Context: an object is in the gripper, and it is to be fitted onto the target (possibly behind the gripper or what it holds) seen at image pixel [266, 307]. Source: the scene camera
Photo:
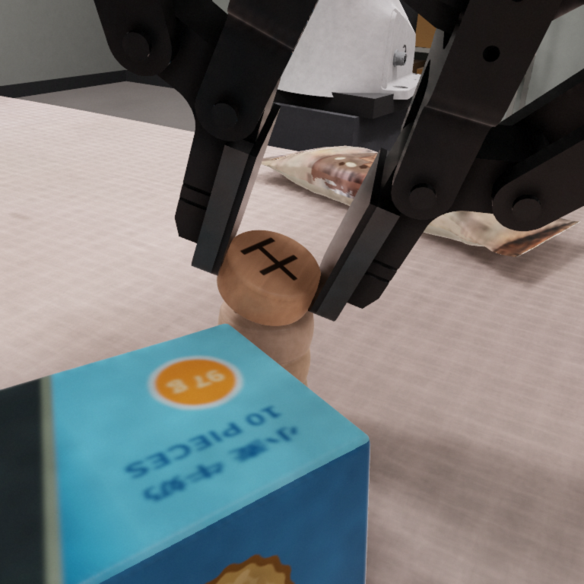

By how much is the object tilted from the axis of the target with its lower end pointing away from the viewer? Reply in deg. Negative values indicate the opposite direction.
+17
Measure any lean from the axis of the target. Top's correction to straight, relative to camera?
17° away from the camera.
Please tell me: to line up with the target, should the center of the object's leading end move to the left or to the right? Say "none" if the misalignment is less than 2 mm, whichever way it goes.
none
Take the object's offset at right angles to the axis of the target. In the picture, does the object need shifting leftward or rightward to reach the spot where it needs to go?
It needs shifting rightward.
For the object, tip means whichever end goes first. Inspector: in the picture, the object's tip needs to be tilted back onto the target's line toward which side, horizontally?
Right
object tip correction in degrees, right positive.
16
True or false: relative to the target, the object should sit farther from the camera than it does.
True
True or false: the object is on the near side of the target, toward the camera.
True
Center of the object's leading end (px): (262, 291)
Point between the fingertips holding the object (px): (279, 251)
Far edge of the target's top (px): (267, 286)
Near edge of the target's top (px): (266, 331)
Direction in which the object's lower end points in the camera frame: [-0.33, 0.69, 0.65]
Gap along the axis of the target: 5.7 mm
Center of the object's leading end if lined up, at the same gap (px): (267, 288)
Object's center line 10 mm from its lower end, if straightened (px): (264, 255)
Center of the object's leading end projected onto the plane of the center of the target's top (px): (261, 311)
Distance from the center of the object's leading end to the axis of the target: 2.4 mm
